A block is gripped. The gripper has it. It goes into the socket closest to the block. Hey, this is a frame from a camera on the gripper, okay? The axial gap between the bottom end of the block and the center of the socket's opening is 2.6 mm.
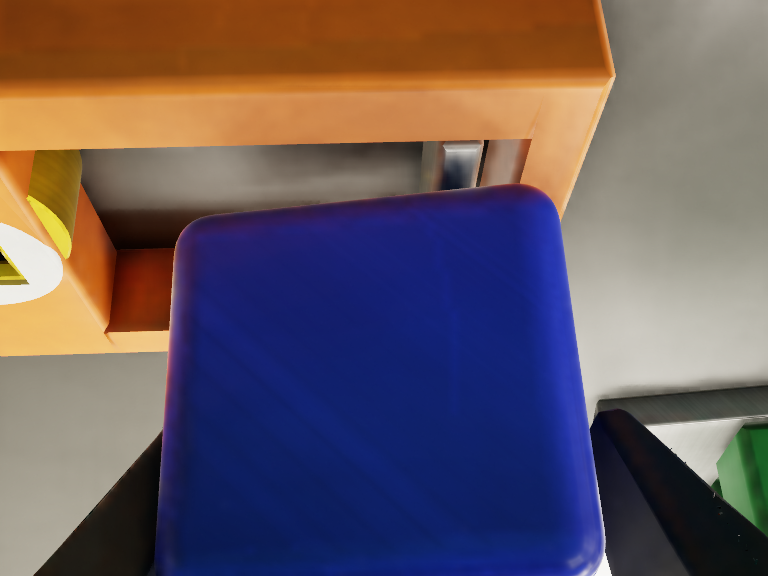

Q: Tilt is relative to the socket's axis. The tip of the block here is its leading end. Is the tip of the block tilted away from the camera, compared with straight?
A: No
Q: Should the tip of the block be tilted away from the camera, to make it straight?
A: Yes
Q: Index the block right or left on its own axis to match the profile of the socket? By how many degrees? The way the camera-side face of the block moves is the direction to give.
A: Right, 8.9°
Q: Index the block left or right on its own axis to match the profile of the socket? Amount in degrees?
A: Right, 8.9°
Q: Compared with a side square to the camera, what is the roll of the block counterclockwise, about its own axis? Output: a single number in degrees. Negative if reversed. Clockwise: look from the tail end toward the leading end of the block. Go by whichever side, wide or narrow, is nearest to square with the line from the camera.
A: 6.7
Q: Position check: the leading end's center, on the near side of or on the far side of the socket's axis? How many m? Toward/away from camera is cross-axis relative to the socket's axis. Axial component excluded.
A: Near side, 0.0010 m
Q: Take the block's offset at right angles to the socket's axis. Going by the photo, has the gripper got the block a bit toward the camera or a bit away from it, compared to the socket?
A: A bit toward the camera, 1.0 mm.
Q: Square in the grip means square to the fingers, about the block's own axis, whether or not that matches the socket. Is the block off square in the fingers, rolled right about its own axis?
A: No
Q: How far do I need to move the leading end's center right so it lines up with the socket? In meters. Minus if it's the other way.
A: -0.0128
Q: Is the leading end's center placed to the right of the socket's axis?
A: Yes
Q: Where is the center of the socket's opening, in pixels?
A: (280, 252)
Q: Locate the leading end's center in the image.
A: (382, 265)
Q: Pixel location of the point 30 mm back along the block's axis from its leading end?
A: (394, 511)
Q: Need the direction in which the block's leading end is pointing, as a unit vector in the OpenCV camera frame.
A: [-0.04, -0.91, 0.42]
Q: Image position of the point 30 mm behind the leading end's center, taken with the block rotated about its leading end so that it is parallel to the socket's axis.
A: (393, 509)
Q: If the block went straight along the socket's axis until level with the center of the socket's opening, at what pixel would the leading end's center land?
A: (382, 247)
